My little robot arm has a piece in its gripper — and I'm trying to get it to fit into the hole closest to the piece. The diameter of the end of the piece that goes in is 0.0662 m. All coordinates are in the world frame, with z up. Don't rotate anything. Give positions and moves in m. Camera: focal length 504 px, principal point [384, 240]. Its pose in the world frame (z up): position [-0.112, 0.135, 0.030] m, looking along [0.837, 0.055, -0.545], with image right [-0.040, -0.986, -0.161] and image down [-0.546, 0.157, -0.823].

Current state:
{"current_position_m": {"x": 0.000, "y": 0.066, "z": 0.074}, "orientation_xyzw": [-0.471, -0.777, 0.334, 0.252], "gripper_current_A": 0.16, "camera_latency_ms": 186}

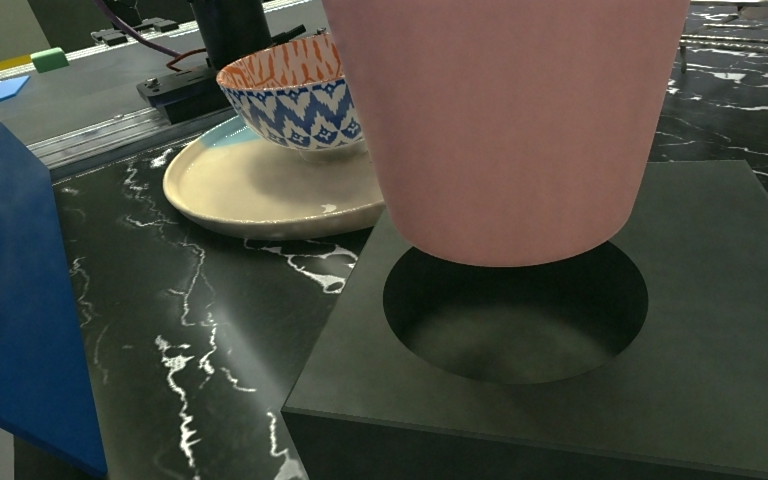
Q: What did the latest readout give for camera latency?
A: 186 ms
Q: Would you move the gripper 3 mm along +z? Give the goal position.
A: {"x": 0.000, "y": 0.066, "z": 0.077}
